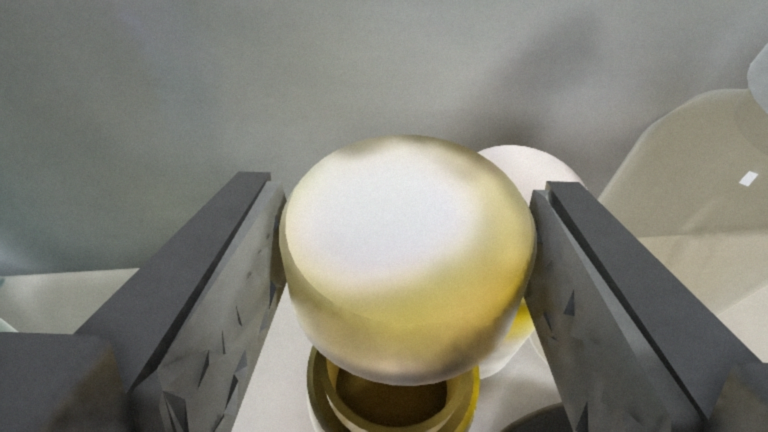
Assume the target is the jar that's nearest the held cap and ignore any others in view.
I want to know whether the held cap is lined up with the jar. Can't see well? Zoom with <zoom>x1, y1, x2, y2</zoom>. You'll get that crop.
<zoom>270, 92, 610, 432</zoom>
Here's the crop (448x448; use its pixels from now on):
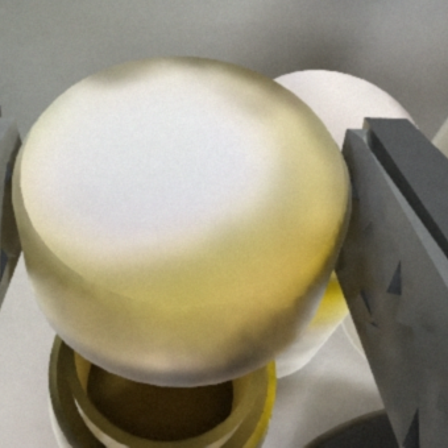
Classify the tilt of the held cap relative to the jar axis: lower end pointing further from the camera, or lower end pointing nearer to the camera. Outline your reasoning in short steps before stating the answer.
If it were straight, the held cap would be seen about 25° from end-on
It's seen about 33° from end-on
Its top leans 33 - 25 = 8° further from the camera, so its lower end points nearer to the camera
Answer: nearer
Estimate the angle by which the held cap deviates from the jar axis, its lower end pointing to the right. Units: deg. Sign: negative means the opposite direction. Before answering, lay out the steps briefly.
Lower end at (176, 247)
10 mm back along its center line: (179, 190)
If it were straight, that would be at (181, 203)
The difference has a component of 2.6 px to the left
At about 10.47 px/mm, that's 2.6 / 10.47 = 0.2 mm
Its top leans asin(0.2 / 10) = 1° that way, so its lower end points to the right
Answer: 1
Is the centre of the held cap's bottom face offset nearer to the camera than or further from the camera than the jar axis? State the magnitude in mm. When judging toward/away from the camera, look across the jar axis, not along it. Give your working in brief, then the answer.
Lower end at (176, 247), jar at (165, 344)
Gap along the axis ≈ 19.3 mm
Pushed straight on, it lands at (169, 308)
Its miss has a component of 36.5 px further from the camera
Scale that way ≈ 7.47 px/mm
Offset = 36.5 / 7.47 = 4.9 mm
Answer: further, 4.9 mm
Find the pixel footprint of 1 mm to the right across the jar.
7.8
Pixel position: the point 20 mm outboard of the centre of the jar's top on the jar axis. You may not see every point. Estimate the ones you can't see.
(171, 287)
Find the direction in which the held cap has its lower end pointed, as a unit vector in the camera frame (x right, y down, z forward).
[-0.01, 0.64, 0.76]
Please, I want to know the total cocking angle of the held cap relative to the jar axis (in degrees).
8°
